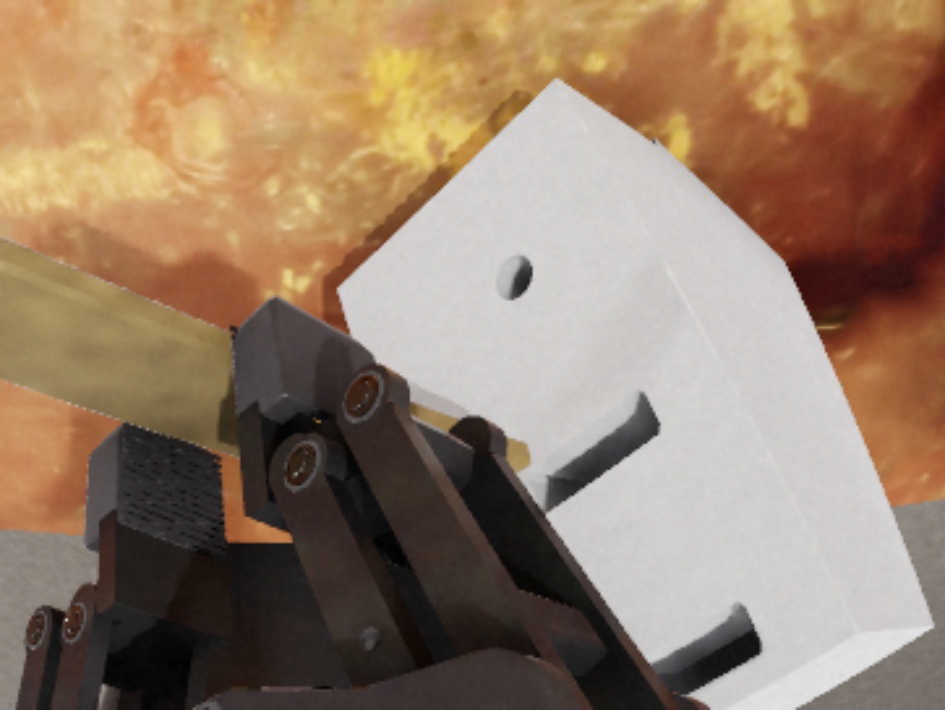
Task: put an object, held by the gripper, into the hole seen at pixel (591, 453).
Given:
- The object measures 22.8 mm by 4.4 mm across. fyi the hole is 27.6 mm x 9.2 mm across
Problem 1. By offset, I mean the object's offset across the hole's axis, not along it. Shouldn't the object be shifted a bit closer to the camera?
Yes

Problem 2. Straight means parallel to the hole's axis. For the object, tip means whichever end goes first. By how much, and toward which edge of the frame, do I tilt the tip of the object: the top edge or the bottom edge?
3° toward the top edge

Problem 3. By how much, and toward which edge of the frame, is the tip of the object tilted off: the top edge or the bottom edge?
3° toward the bottom edge

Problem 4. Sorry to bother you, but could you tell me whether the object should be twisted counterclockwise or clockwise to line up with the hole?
Counterclockwise

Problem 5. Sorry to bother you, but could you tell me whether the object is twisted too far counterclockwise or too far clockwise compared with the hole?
Clockwise

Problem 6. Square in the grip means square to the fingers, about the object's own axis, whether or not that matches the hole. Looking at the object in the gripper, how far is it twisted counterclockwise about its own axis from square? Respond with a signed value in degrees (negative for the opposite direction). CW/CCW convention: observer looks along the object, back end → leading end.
-10

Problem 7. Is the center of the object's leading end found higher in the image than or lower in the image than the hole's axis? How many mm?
Lower, 9 mm

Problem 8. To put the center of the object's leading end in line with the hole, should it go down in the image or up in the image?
Up

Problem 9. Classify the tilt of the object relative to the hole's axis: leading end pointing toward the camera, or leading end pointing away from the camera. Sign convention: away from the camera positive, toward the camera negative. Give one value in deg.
0

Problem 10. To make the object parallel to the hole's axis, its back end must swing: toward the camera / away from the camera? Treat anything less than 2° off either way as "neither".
neither

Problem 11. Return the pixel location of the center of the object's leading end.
(481, 480)

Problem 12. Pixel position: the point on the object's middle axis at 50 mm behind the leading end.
(253, 406)

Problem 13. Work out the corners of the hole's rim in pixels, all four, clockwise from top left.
(525, 473), (642, 386), (663, 430), (542, 516)

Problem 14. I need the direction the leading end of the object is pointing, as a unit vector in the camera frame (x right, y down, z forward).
[0.74, 0.41, 0.54]

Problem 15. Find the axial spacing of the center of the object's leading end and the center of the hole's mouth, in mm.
13 mm

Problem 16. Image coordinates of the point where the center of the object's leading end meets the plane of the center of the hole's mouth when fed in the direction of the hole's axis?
(528, 489)
